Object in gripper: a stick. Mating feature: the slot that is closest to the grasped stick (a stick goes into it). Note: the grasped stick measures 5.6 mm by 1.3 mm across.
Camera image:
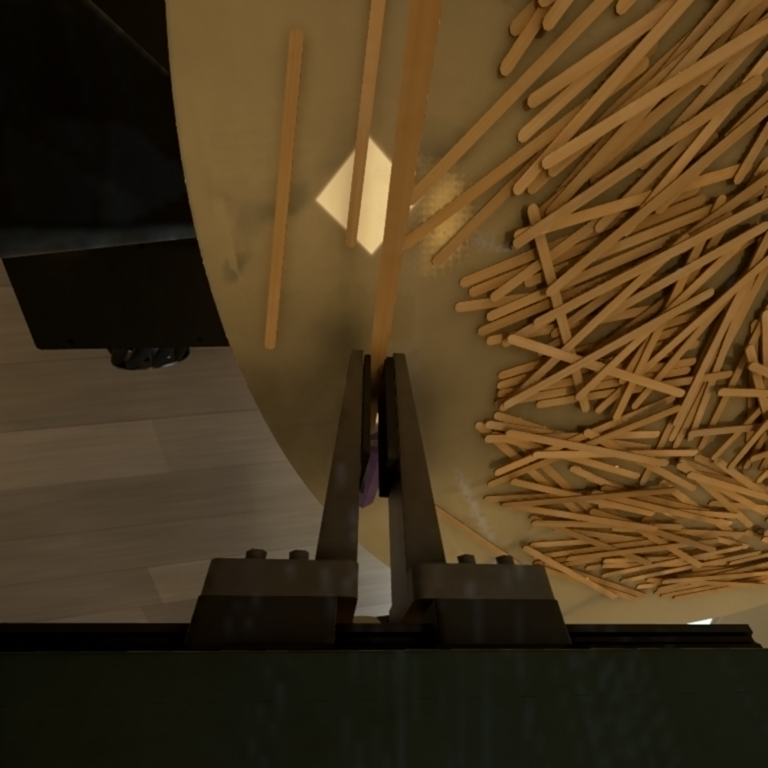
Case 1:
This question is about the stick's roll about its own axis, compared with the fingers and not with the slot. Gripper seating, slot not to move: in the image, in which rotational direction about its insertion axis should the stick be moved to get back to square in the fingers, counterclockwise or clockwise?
Counterclockwise
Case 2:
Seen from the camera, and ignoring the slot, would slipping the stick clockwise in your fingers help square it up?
No
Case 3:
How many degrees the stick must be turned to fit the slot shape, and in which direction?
14.9° counterclockwise
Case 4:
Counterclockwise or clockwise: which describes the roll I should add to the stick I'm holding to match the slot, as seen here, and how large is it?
Counterclockwise, 14.9°.
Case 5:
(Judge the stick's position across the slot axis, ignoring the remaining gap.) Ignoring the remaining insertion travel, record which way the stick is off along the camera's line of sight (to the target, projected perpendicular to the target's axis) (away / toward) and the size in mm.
Toward, 2.9 mm
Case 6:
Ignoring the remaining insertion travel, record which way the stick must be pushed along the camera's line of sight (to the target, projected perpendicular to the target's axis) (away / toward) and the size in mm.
Away, 2.9 mm
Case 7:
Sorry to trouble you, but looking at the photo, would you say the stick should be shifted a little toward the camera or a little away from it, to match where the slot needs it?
away
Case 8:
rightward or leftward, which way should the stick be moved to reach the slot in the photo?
rightward
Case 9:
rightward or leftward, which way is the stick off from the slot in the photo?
leftward
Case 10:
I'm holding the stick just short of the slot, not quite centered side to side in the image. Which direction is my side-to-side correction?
Rightward.
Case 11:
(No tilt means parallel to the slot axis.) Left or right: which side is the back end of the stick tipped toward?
Left
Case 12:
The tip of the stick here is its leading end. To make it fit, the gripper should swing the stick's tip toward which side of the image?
Left
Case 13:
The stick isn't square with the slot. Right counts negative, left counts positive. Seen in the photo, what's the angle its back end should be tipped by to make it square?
-4.2°
